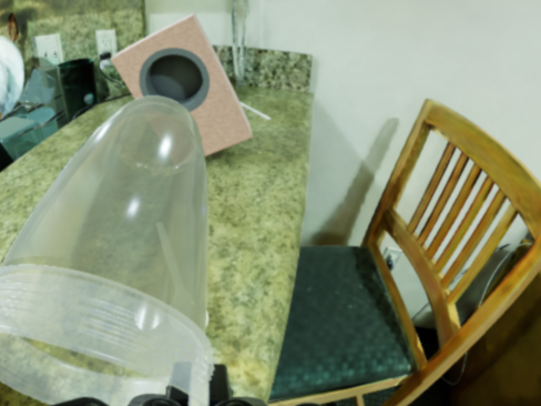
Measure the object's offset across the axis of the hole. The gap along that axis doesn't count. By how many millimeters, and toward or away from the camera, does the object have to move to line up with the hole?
25 mm away from the camera.

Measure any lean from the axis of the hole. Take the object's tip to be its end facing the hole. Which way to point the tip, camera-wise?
Away from the camera.

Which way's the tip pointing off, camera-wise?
Toward the camera.

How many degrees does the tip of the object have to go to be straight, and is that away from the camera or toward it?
5°, away from the camera
